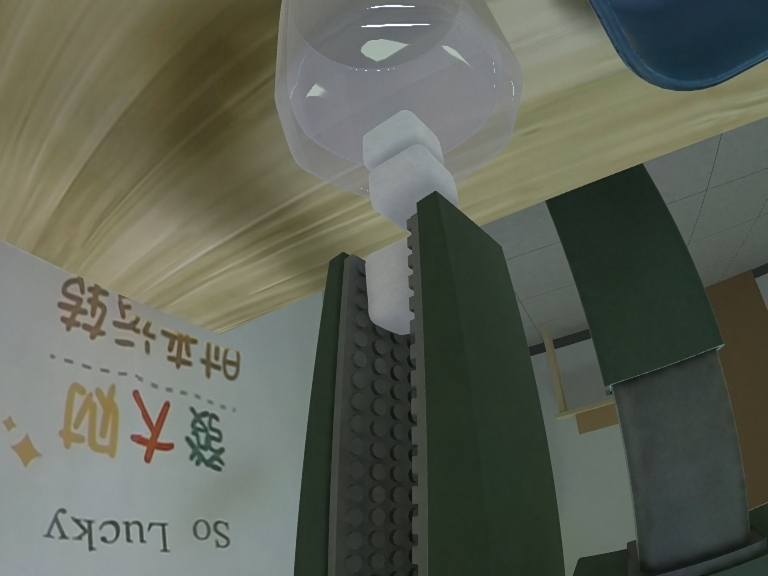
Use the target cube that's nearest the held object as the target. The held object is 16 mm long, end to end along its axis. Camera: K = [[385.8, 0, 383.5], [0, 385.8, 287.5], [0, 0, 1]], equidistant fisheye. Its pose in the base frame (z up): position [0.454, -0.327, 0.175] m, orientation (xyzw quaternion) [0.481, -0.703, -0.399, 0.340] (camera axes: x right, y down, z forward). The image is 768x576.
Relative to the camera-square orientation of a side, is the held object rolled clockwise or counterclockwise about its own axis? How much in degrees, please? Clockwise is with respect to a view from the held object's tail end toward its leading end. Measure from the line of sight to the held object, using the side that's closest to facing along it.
counterclockwise, 29 deg
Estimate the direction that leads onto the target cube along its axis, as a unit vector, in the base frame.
[0.00, 0.00, -1.00]
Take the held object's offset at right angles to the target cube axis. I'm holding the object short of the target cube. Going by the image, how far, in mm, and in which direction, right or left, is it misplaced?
3 mm, left
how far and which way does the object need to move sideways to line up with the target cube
3 mm right
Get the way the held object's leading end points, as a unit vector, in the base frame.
[0.00, -0.01, -1.00]
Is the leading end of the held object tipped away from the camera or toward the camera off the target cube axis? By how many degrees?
0 deg
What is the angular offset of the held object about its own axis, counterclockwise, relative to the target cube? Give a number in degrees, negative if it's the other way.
-1
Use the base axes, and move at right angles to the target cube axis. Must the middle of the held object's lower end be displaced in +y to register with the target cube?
no
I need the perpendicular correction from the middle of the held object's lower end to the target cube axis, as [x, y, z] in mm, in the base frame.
[-0.5, -3.4, 0.0]
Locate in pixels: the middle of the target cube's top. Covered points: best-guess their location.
[417, 211]
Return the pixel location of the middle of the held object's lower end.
[407, 250]
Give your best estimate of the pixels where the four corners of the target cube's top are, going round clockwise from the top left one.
[370, 210], [427, 179], [461, 212], [409, 237]
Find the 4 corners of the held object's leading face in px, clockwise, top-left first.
[361, 253], [424, 223], [453, 248], [394, 273]
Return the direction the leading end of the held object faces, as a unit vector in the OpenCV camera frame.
[-0.08, -0.89, 0.45]
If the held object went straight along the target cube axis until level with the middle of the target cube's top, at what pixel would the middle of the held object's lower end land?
[402, 213]
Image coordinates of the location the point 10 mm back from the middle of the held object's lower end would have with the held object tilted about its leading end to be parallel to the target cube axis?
[414, 292]
